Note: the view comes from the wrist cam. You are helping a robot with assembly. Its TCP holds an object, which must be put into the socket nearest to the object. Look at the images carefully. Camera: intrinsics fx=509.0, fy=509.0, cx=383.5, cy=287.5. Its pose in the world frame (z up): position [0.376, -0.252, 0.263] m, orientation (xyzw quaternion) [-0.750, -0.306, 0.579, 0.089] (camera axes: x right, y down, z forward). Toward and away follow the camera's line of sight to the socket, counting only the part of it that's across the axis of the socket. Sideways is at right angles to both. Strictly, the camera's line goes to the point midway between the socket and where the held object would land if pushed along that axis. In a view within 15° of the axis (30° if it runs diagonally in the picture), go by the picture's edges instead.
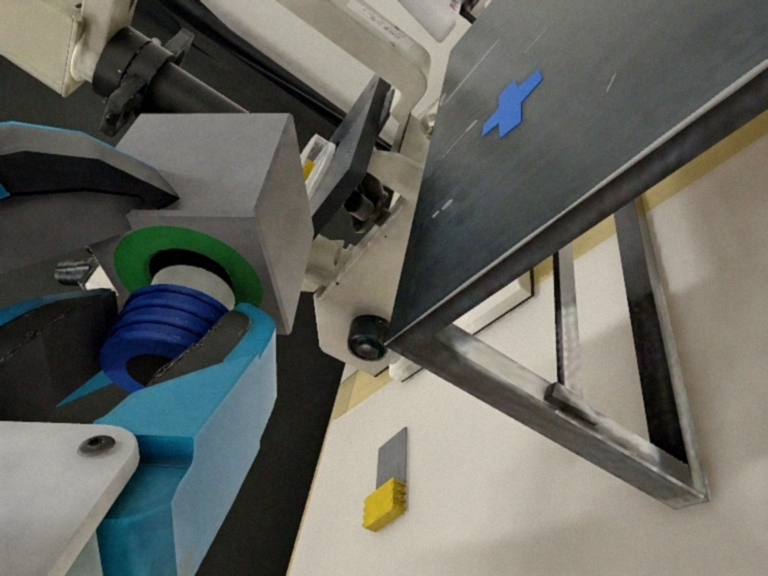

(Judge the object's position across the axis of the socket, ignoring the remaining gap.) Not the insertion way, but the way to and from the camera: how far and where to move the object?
1.6 mm closer to the camera
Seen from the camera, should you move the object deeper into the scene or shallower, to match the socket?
Shallower
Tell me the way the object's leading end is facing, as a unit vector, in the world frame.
[-0.89, 0.45, 0.11]
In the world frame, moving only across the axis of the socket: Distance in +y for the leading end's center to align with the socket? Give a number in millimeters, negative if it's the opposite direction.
0.9
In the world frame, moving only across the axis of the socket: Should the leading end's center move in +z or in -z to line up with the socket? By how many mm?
3.6 mm +z
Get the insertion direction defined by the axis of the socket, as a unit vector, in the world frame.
[-0.88, 0.47, 0.11]
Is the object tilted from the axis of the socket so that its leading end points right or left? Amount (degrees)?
0.1° right
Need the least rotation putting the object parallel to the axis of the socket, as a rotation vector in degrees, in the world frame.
[0, 0, -1]
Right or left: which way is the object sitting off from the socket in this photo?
right
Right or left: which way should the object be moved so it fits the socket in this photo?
left
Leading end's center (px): (194, 292)
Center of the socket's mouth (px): (189, 280)
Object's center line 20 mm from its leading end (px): (179, 331)
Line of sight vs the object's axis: 51.6°
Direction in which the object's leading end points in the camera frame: [0.04, -0.73, 0.68]
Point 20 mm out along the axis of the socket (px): (173, 319)
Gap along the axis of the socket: 3.2 mm
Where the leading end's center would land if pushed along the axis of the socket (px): (197, 286)
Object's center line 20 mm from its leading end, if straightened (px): (178, 332)
